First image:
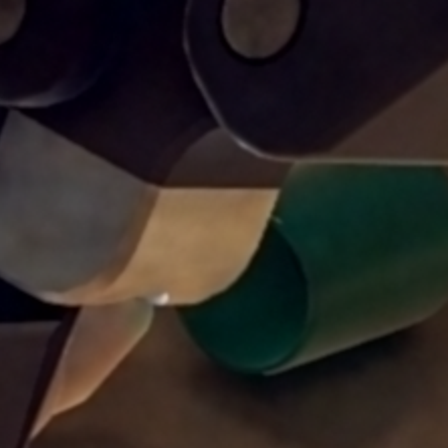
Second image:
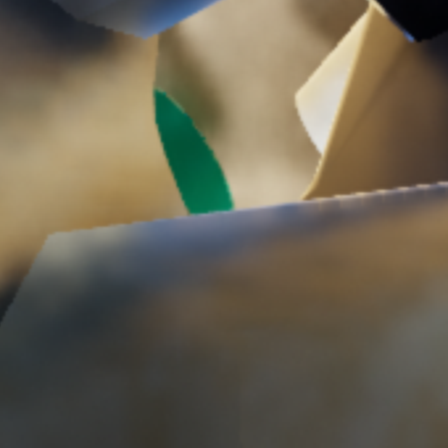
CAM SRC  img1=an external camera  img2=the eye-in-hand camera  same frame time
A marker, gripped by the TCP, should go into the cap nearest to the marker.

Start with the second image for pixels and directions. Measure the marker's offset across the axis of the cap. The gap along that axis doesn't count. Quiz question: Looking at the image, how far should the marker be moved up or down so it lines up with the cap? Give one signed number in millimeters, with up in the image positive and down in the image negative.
+4.6 mm

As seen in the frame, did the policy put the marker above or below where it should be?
Below

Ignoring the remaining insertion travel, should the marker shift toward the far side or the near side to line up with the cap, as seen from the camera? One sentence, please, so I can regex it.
It should shift toward the near side.

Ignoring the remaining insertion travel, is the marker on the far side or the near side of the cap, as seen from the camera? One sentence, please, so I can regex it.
It is on the far side.
